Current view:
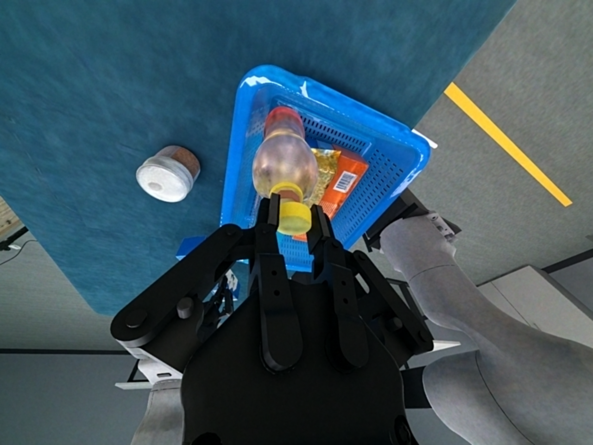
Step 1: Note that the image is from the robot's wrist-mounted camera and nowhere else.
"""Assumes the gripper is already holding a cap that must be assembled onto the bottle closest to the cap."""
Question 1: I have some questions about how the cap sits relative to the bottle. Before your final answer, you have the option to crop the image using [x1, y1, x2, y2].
[250, 170, 350, 270]
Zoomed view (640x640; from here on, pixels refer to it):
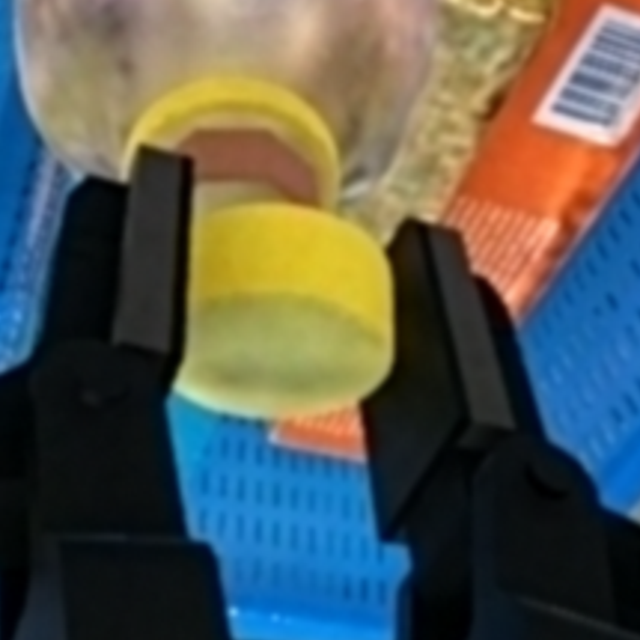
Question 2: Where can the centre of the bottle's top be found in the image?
(233, 243)
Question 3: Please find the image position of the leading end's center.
(274, 272)
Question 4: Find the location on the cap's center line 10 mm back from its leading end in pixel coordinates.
(272, 338)
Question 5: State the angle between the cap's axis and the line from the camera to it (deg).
54°
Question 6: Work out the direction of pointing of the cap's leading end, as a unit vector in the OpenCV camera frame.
[0.02, -0.84, 0.54]
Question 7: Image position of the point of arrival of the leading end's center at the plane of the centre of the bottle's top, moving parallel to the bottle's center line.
(272, 238)
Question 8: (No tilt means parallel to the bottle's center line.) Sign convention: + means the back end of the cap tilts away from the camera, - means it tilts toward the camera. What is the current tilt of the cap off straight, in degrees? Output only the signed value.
+13
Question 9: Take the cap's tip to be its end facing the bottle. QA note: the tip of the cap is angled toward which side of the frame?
Right
